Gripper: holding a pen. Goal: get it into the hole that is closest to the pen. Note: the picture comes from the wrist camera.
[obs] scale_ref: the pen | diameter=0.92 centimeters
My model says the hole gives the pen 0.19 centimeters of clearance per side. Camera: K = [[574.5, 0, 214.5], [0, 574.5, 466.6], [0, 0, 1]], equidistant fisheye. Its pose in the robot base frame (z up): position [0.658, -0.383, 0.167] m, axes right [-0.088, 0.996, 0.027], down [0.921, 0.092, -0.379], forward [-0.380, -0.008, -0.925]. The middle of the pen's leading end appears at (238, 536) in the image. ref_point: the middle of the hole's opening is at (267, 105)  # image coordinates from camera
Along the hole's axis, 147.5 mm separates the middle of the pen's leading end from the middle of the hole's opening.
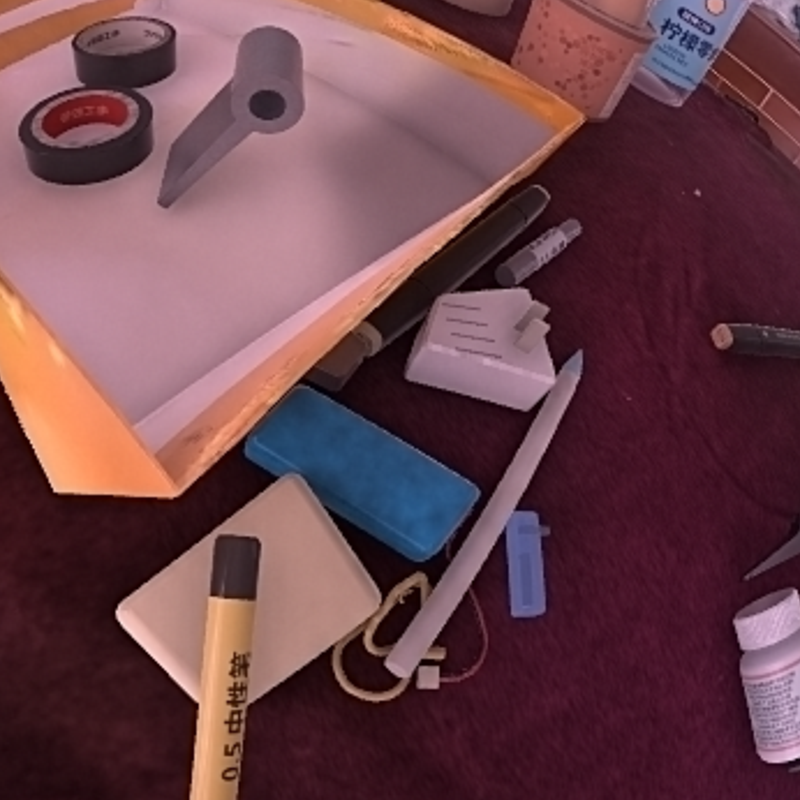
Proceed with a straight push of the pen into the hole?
Not yet. Swing the pen's back end 13 deg toward the camera, pivoting on its leading end. Then guide it straight in.
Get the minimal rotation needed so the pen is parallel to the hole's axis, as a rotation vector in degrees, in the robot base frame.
[0, -13, 0]
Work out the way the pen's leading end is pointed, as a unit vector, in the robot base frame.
[-0.98, 0.00, 0.22]
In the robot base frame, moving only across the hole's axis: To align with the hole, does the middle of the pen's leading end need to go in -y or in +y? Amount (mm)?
0.2 mm +y
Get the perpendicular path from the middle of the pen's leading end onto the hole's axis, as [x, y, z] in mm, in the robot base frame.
[0.0, 0.2, -0.4]
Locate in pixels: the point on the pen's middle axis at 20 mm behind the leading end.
(229, 638)
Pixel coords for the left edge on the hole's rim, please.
(248, 104)
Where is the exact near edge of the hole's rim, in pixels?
(268, 89)
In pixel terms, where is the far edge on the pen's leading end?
(238, 537)
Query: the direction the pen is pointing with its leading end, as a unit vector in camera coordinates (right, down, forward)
[0.09, -0.98, 0.17]
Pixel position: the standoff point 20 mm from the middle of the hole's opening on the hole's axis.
(265, 136)
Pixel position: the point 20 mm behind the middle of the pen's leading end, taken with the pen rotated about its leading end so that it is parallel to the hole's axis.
(230, 639)
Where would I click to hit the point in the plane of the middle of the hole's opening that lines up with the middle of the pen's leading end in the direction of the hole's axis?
(266, 104)
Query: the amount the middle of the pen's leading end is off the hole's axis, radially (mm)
0.4
